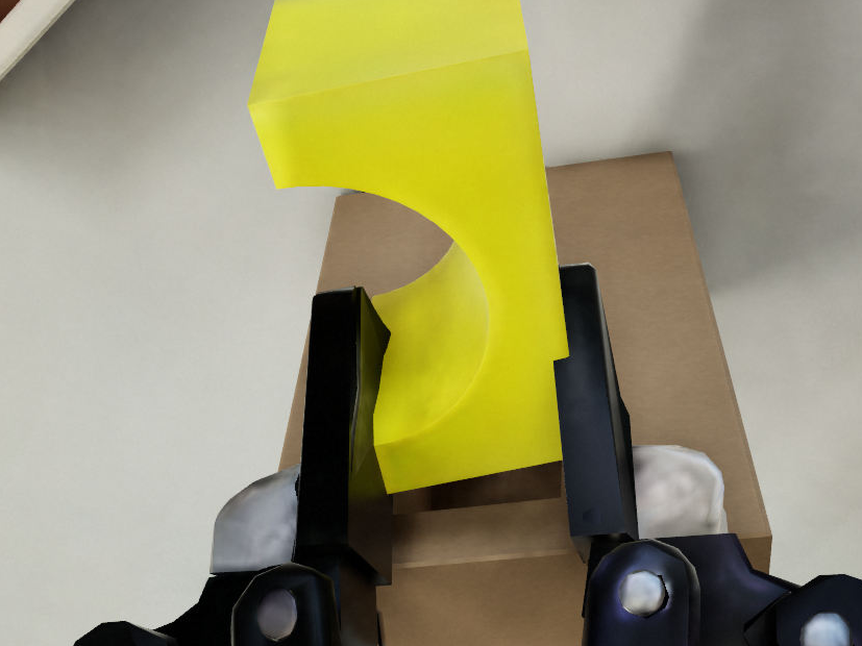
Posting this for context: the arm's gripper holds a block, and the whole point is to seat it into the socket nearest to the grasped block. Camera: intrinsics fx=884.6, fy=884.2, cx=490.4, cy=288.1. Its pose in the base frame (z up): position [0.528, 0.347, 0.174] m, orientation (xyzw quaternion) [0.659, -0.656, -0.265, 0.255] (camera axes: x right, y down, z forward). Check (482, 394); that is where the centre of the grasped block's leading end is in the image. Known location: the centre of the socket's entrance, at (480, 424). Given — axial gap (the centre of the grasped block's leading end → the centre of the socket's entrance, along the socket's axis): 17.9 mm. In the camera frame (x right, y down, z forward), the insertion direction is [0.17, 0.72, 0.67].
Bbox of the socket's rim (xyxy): [388, 345, 564, 514]
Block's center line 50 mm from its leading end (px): (418, 104)
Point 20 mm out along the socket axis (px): (458, 347)
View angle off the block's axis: 46°
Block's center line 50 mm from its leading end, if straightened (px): (409, 123)
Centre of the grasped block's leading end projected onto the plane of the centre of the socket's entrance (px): (500, 462)

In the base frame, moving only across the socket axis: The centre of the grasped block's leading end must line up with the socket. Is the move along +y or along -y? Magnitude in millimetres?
+y, 3.7 mm

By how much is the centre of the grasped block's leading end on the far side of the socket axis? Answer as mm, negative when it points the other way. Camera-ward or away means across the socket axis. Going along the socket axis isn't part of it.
-9.1

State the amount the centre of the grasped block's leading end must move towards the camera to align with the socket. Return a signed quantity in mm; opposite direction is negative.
-9.1

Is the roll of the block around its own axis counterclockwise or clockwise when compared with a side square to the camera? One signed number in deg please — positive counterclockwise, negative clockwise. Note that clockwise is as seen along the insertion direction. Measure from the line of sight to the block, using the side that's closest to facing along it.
-4

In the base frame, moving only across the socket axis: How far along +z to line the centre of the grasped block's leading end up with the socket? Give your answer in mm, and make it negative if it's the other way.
-8.5

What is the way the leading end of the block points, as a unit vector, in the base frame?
[-0.99, -0.15, 0.08]

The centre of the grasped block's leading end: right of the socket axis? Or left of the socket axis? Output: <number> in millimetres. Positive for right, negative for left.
1.7

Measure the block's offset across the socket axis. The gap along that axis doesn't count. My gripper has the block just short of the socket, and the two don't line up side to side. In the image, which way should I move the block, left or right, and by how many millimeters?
Left, 1.7 mm

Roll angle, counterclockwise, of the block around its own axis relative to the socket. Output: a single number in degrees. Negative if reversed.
6

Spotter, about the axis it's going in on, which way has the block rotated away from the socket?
Counterclockwise

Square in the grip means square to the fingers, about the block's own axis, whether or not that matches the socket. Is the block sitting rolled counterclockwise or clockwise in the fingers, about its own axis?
Counterclockwise

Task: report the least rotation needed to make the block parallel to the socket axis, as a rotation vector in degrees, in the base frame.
[1, -5, 1]

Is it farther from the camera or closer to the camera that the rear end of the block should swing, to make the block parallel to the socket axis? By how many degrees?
Closer, 5°

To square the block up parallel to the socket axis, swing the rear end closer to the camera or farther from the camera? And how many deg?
Closer, 5°
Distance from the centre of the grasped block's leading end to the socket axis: 9.3 mm
